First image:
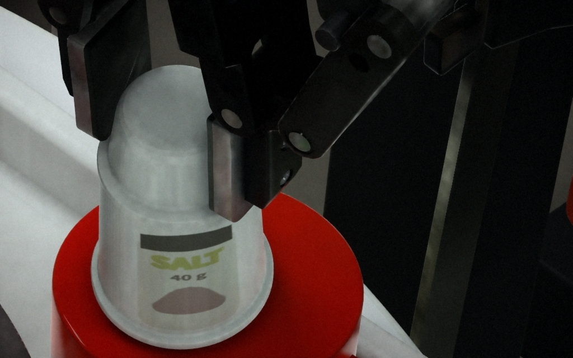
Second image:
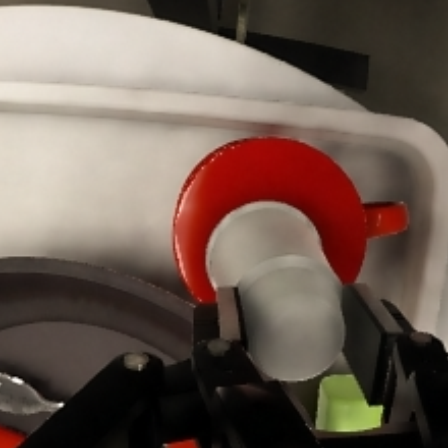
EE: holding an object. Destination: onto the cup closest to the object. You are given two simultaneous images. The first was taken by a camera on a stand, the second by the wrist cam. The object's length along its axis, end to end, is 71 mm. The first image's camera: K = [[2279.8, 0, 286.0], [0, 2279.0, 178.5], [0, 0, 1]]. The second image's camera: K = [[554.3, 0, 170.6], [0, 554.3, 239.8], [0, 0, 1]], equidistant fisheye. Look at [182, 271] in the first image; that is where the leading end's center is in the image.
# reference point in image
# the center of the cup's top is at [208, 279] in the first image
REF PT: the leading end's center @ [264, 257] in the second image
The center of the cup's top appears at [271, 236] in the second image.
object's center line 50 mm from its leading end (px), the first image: [178, 158]
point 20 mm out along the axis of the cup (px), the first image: [212, 223]
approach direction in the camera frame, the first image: [-0.07, 0.74, 0.67]
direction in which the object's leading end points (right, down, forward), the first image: [-0.02, 0.57, 0.82]
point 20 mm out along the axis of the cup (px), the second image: [275, 242]
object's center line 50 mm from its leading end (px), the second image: [287, 312]
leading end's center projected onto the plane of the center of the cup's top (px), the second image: [263, 255]
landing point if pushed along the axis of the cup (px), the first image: [181, 289]
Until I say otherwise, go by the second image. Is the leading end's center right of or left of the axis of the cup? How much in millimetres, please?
left, 3.1 mm
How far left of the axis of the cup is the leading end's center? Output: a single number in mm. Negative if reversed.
3.1
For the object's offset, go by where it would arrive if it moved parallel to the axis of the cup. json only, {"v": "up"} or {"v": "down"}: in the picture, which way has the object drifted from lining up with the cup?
{"v": "down"}
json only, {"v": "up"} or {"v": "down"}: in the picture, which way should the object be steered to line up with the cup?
{"v": "up"}
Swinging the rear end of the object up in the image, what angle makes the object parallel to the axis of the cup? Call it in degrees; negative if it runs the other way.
12
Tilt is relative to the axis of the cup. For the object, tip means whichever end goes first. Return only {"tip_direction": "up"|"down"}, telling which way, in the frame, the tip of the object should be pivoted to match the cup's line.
{"tip_direction": "down"}
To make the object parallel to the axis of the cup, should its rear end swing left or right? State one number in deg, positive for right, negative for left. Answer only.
-5
